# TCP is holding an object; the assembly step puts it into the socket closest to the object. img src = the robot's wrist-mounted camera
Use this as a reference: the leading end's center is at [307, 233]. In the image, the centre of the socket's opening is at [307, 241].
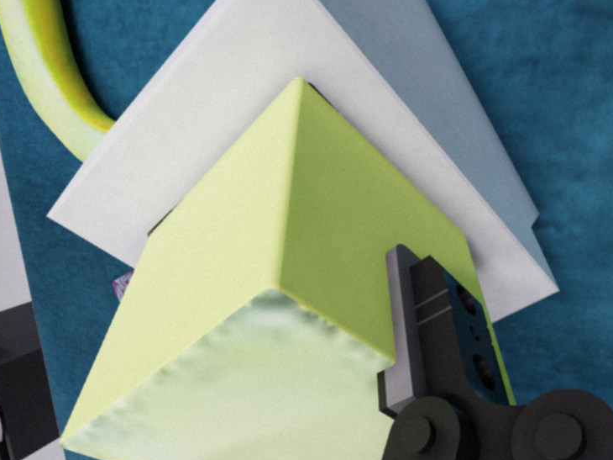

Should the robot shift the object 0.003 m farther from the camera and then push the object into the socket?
Not yet. Roll the object 3° clockwise, as seen from its tail end. Then make that move, and slide it straight in.
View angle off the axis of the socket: 41°
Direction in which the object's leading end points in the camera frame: [0.00, -0.72, 0.70]

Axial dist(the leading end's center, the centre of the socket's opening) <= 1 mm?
Yes
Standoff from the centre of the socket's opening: 0.000 m
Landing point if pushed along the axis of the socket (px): [307, 232]
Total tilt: 0°
